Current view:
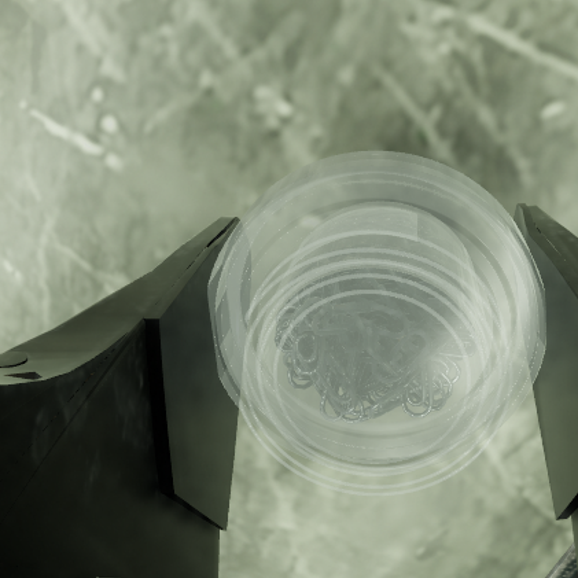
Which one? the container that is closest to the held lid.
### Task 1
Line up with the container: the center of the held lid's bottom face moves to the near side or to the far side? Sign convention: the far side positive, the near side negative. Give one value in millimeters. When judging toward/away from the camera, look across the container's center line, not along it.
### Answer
21.8
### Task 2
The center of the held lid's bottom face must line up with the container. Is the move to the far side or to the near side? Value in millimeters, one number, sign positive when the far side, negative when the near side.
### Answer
21.8
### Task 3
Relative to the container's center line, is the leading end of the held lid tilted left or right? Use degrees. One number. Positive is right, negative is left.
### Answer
-1
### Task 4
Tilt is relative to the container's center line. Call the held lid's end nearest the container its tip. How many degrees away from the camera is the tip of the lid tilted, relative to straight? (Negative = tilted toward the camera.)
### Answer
-3°
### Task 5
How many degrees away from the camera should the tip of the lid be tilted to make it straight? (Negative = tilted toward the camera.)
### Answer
3°
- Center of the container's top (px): (371, 384)
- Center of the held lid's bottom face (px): (377, 307)
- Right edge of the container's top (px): (487, 396)
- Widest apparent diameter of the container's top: 232 px
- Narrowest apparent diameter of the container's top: 202 px
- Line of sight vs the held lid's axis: 26 degrees
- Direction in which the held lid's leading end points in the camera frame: [0.00, -0.33, 0.94]
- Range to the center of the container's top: 15.1 cm
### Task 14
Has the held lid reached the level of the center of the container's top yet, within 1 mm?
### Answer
No
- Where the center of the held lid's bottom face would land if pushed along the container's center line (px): (379, 286)
